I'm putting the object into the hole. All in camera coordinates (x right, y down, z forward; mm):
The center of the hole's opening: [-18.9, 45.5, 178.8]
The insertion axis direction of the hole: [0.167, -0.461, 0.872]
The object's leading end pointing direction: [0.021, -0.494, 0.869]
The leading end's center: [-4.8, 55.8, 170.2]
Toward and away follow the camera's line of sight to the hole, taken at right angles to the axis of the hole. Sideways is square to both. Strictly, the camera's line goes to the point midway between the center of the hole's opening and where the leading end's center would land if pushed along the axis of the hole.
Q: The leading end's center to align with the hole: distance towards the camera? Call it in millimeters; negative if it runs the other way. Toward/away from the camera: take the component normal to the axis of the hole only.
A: +0.8
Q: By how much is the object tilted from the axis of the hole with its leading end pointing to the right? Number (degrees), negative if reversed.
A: -8.6
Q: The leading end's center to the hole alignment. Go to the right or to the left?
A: Left
